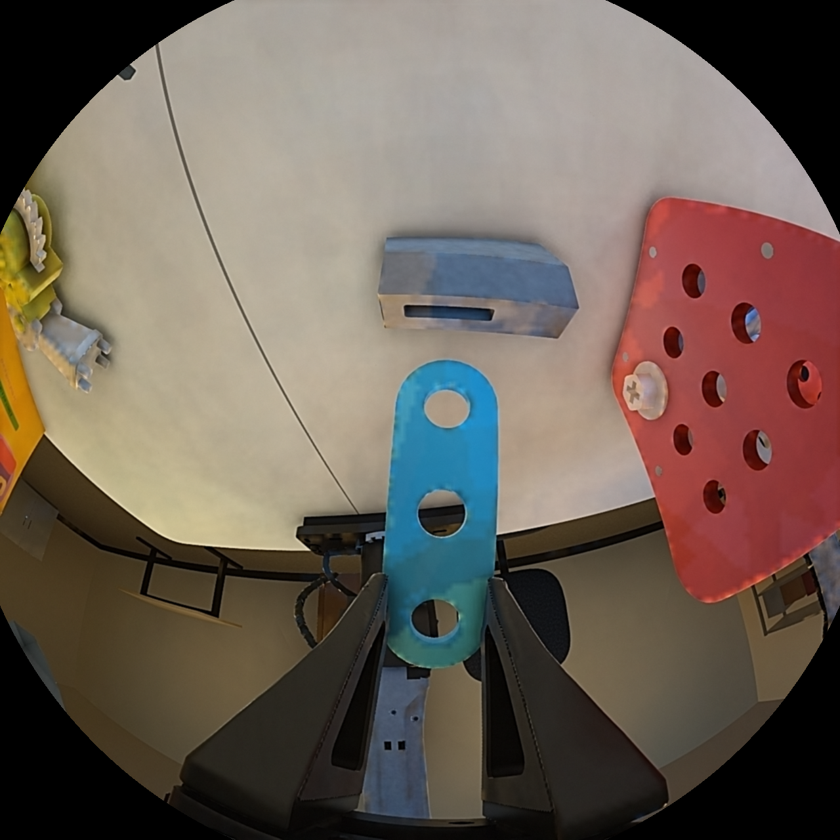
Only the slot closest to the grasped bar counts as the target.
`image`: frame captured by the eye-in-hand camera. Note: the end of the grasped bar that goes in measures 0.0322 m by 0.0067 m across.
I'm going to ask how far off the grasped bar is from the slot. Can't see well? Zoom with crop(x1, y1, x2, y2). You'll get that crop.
crop(300, 230, 820, 750)
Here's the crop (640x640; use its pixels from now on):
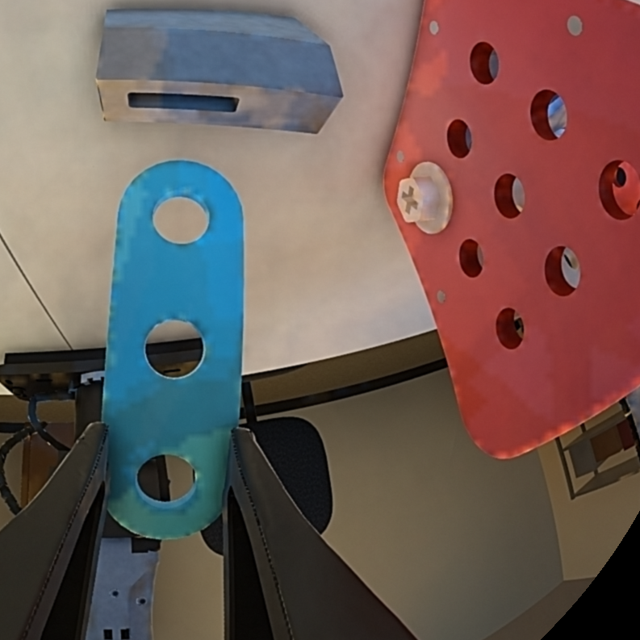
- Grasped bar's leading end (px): (182, 163)
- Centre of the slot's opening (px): (183, 101)
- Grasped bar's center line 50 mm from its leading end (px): (175, 340)
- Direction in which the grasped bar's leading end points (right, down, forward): [0.06, -0.95, 0.30]
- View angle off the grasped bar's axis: 62°
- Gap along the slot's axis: 18.8 mm
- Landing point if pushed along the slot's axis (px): (183, 111)
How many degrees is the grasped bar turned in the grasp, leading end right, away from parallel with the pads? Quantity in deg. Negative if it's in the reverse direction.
0
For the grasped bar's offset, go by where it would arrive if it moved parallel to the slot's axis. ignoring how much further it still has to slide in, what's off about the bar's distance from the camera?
it's too far
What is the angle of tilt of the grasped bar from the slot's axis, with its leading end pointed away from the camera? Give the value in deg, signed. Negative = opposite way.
1
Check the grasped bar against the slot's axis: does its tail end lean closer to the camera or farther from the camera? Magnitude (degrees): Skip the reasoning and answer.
Closer, 1°
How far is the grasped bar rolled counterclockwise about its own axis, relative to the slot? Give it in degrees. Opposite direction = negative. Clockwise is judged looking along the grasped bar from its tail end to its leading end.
1
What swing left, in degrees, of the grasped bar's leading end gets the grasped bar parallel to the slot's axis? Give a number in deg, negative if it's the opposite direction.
1
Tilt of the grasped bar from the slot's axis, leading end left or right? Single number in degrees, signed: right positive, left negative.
1
